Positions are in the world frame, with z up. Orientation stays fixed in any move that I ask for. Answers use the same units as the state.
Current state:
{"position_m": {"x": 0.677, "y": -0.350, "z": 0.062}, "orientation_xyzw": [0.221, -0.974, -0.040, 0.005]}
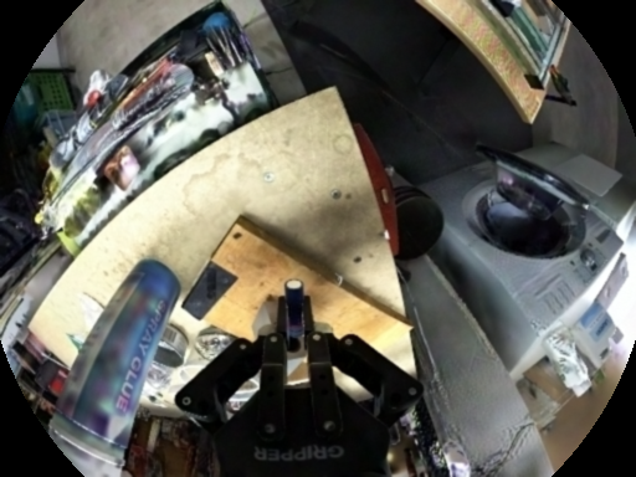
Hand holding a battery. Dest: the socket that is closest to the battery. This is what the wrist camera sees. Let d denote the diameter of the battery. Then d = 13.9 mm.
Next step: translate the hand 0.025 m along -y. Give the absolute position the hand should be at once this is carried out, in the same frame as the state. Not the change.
{"x": 0.677, "y": -0.375, "z": 0.062}
